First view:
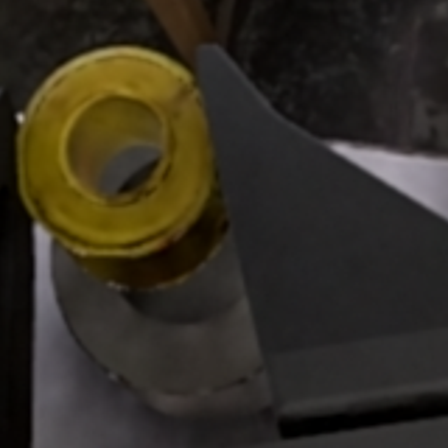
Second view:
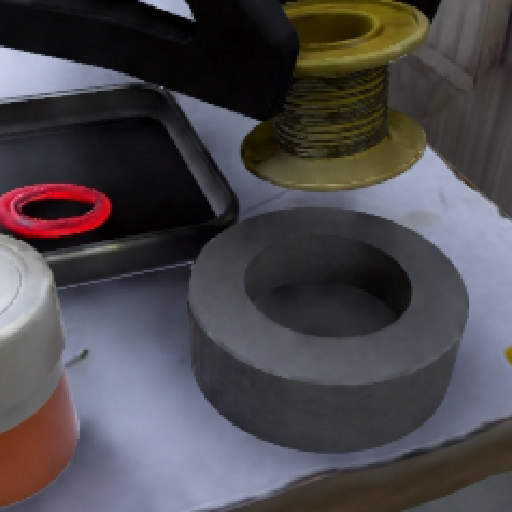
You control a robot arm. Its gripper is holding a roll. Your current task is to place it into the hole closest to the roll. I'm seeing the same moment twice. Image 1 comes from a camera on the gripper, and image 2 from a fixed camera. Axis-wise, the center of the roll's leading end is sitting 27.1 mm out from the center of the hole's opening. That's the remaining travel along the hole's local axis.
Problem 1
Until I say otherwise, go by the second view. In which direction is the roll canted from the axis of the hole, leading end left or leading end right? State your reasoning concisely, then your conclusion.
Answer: Leading end at (332, 148)
20 mm back along its center line: (326, 27)
If it were straight, that would be at (343, 29)
The difference has a component of 17.4 px left
At about 6.47 px/mm, that's 17.4 / 6.47 = 2.7 mm
Its back end leans asin(2.7 / 20) = 8° that way, so its leading end points right
=> Right
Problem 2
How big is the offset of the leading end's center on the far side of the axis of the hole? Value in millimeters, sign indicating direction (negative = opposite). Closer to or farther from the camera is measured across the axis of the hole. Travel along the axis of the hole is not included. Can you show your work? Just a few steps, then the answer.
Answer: The second view: leading end at (332, 148), hole at (327, 282)
The first view: leading end at (141, 187), hole at (182, 233)
Let g be the gap along the axis, d the offset away from the second view's camera, and s the offset to the right in the second view
s ≈ -1.7 mm
In the second view it looks 22.8 mm out along the axis: 0.79 g + 0.61 d = 22.8
In the first view it looks -1.7 mm across the axis (right is positive): -0.96 d - 0.29 s = -1.7
Solving: g = 27.1 mm, d = 2.3 mm
=> 2.3
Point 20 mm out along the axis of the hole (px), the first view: (154, 189)
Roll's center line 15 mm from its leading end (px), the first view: (120, 156)
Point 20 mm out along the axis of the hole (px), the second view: (337, 192)
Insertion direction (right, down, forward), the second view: [-0.03, 0.73, 0.68]
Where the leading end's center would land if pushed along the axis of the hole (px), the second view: (320, 274)
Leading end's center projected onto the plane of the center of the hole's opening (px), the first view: (181, 248)
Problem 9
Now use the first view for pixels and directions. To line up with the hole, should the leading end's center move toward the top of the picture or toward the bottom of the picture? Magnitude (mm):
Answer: 2.8 mm up
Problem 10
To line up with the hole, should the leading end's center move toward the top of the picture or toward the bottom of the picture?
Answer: Up
